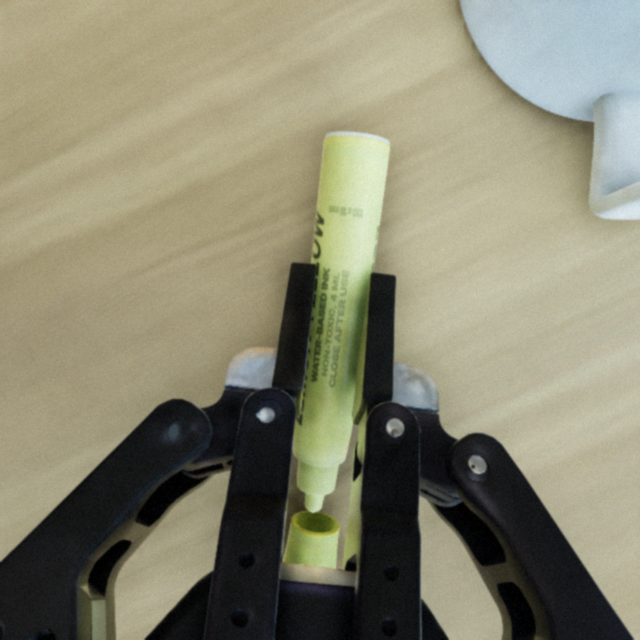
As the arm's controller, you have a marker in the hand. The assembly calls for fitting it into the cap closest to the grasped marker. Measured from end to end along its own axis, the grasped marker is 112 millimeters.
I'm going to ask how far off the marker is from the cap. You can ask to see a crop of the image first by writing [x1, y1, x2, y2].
[230, 380, 420, 570]
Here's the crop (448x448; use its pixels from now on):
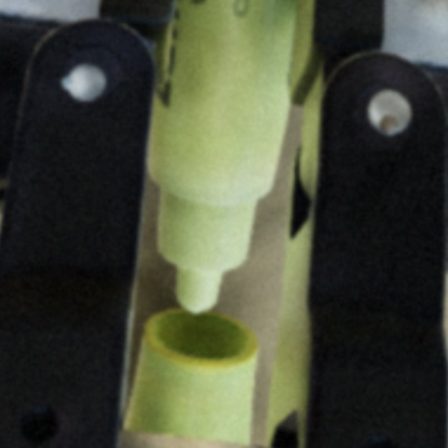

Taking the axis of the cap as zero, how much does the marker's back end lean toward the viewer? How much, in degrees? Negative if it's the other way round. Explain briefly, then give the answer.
If it were straight, the marker would be seen about 64° from end-on
It's seen about 60° from end-on
Its back end leans 64 - 60 = 4° toward the viewer, so its leading end points away from the viewer
Final answer: 4

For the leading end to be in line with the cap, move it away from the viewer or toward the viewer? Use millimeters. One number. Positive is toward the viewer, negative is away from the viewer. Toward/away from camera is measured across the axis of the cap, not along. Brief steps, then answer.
Leading end at [194, 313], cap at [201, 335]
Gap along the axis ≈ 5.4 mm
Pushed straight in, it lands at [188, 352]
Its miss has a component of 18.9 px toward the viewer
Scale that way ≈ 3.66 px/mm
Offset = 18.9 / 3.66 = 5.2 mm
Final answer: -5.2
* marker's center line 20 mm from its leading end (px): [211, 170]
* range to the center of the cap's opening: 17.4 cm
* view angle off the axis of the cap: 63°
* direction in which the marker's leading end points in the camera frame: [-0.11, 0.98, 0.16]
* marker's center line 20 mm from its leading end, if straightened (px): [215, 166]
